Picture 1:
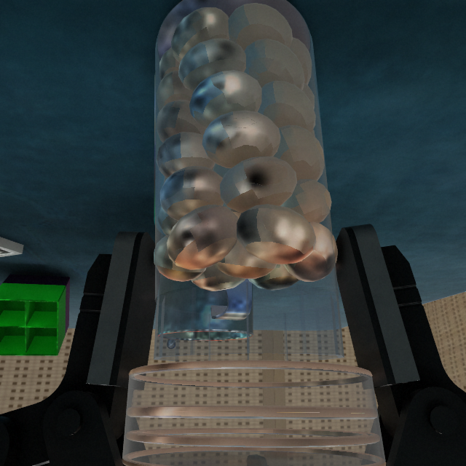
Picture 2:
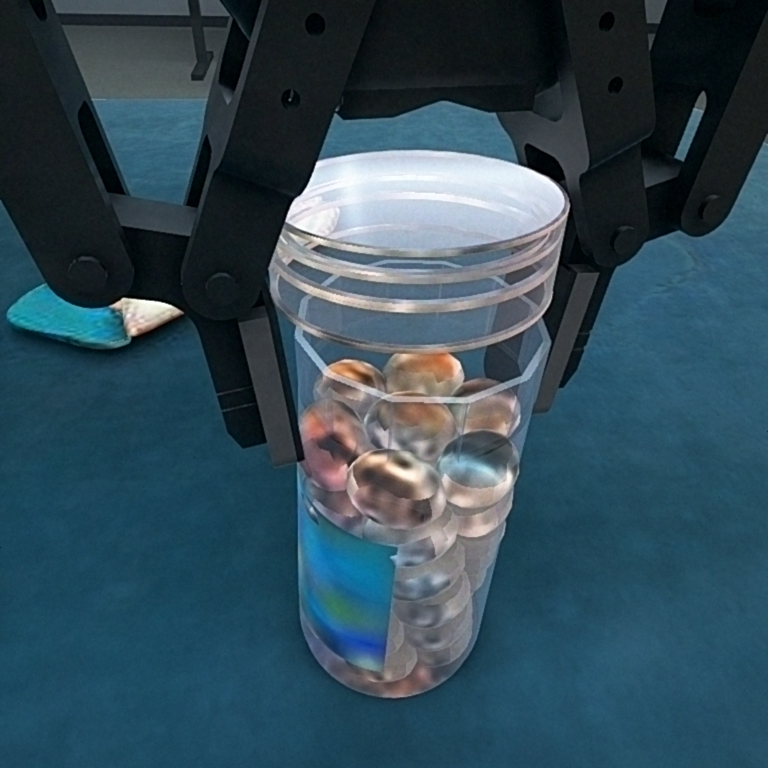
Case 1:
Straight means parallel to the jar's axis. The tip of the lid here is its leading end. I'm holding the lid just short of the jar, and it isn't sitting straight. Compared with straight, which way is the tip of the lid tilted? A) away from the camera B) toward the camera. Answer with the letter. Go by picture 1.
A
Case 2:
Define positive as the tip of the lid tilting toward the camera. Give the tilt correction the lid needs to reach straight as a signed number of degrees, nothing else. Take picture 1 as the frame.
4
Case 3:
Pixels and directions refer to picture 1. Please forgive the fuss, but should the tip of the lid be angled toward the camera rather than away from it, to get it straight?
Yes
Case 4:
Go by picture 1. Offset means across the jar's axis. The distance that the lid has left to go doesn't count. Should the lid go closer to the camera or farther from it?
Farther
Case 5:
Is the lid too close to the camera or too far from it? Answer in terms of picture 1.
Too close
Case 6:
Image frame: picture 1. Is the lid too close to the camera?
Yes.
